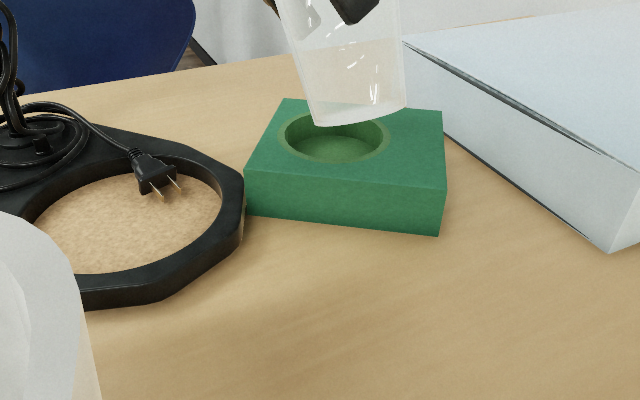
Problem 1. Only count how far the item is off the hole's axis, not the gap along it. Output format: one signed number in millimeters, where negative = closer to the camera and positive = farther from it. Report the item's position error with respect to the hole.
-4.5
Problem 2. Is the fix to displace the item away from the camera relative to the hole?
Yes
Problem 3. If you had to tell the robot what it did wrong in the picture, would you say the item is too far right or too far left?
I'd say it's too far right.
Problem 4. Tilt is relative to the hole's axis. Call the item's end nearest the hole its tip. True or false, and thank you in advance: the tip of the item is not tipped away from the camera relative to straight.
True
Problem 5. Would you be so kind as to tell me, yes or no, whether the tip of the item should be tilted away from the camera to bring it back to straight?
Yes
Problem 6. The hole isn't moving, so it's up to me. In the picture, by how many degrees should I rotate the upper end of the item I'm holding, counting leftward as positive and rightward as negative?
-14°
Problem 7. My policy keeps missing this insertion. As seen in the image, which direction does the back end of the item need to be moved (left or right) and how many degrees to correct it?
Right, 14 degrees
